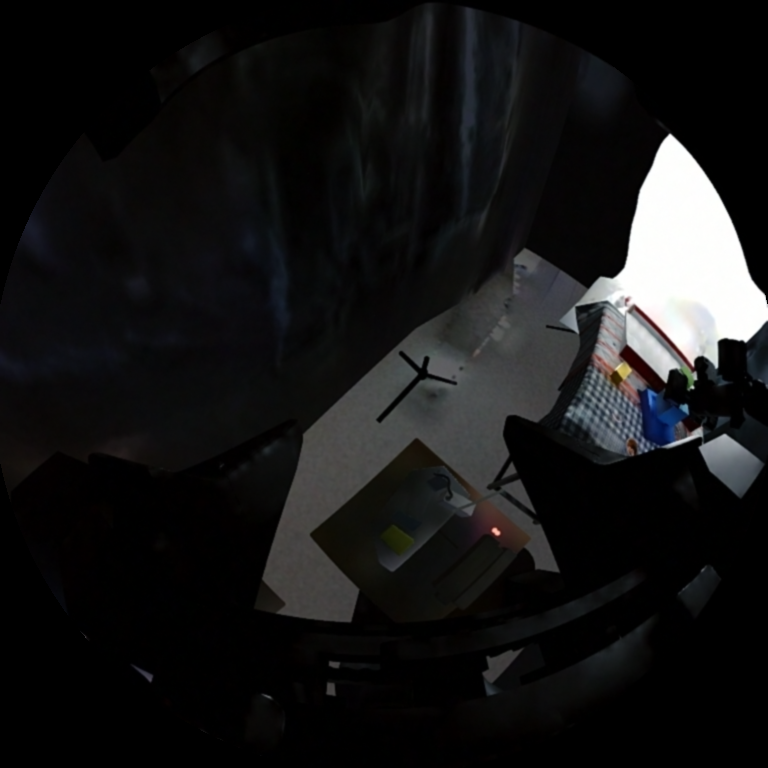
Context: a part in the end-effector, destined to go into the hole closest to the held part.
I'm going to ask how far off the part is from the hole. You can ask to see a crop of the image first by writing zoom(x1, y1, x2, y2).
zoom(610, 360, 710, 460)
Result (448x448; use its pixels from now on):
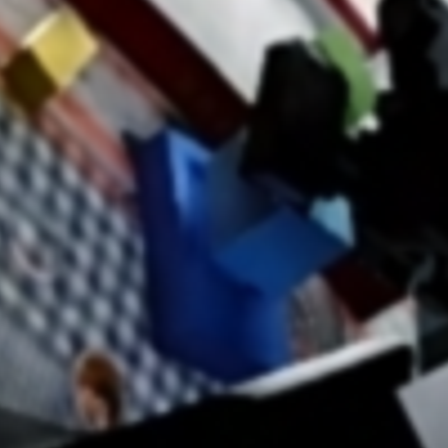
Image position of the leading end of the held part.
(240, 231)
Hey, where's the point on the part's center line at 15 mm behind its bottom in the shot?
(259, 217)
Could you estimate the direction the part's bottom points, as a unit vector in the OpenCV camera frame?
[0.02, 0.53, 0.85]
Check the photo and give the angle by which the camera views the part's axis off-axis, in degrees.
61
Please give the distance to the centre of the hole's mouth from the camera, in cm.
73.5 cm
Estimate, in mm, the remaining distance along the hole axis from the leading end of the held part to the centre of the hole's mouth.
Can't tell exactly at this size: roughly 0 to 35 mm. A closer look would settle it.
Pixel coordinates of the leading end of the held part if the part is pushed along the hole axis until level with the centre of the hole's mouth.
(230, 237)
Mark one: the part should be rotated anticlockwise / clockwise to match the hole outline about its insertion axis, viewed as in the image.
anticlockwise
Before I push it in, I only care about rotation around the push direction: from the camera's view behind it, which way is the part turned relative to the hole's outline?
Clockwise
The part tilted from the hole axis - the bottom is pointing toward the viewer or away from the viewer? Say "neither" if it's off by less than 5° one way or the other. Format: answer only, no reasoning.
neither
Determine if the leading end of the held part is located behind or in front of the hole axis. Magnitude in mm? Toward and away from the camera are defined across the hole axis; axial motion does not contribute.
Hard to tell from this view: probably between 17.0 mm in front and 6.0 mm behind. A closer look or another angle would help.
